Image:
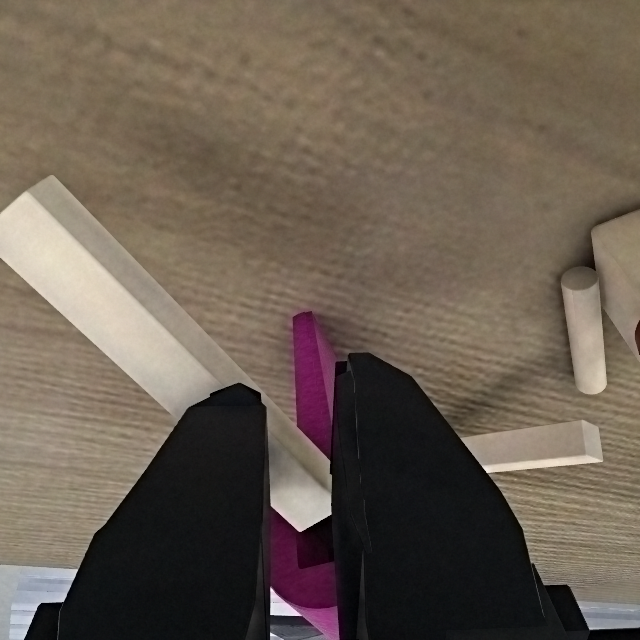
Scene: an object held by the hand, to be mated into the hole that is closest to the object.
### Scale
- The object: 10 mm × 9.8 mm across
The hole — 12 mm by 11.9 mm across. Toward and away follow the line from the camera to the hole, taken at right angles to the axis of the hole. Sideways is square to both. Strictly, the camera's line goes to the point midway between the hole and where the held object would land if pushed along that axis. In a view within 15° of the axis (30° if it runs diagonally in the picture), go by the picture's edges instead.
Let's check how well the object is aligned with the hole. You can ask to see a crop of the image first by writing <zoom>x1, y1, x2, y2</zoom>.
<zoom>240, 430, 420, 610</zoom>
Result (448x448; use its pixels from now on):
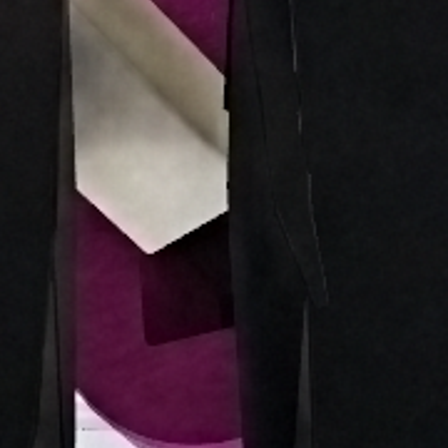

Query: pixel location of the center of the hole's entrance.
(211, 252)

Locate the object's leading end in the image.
(200, 175)

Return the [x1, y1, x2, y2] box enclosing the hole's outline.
[134, 161, 296, 349]

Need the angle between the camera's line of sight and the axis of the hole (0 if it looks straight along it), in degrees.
30°

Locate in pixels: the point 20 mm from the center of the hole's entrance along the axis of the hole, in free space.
(111, 132)

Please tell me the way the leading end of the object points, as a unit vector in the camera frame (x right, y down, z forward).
[0.59, 0.70, 0.39]

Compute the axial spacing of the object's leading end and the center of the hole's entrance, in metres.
0.008 m

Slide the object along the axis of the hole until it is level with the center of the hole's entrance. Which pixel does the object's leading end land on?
(236, 223)

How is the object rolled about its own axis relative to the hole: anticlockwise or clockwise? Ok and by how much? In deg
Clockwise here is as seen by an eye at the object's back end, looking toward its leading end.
anticlockwise, 6°

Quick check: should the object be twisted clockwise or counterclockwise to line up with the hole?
clockwise

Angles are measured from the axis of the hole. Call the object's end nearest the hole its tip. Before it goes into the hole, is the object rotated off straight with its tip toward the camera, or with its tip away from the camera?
It's rotated with its tip toward the camera.

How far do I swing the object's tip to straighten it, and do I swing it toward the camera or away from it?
22°, away from the camera

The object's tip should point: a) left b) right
a
